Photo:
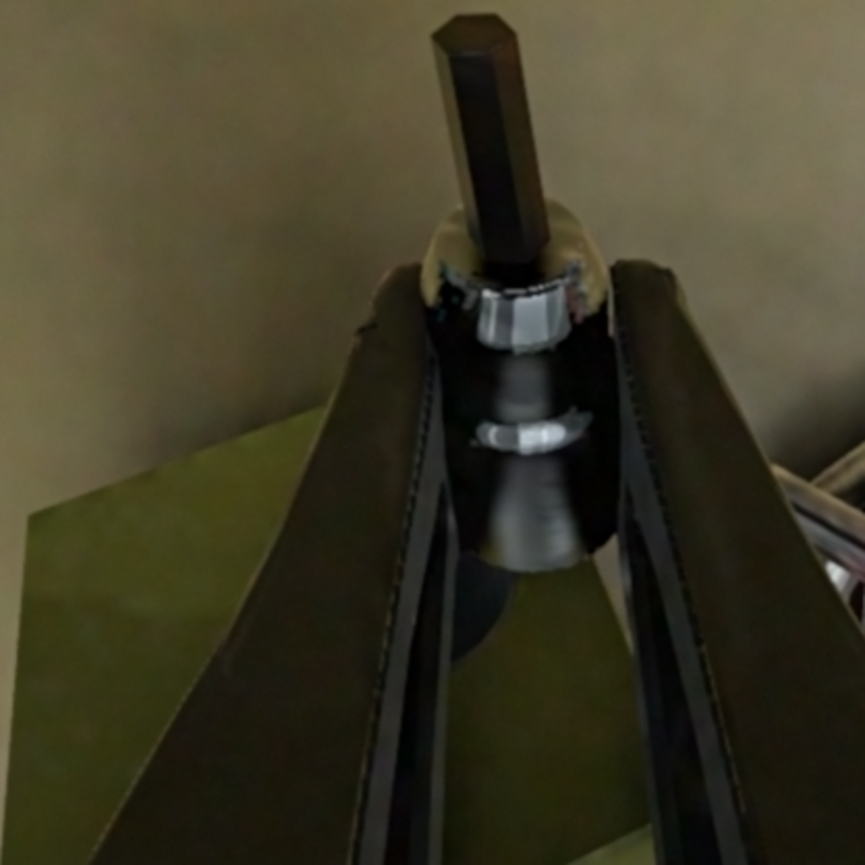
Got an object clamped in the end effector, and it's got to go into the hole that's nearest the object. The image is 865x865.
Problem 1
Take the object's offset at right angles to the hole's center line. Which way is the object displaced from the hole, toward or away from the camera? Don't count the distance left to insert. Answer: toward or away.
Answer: toward
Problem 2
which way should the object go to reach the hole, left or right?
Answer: left
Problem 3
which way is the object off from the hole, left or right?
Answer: right
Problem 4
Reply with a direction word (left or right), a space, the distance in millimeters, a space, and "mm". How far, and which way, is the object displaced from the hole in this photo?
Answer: right 10.8 mm
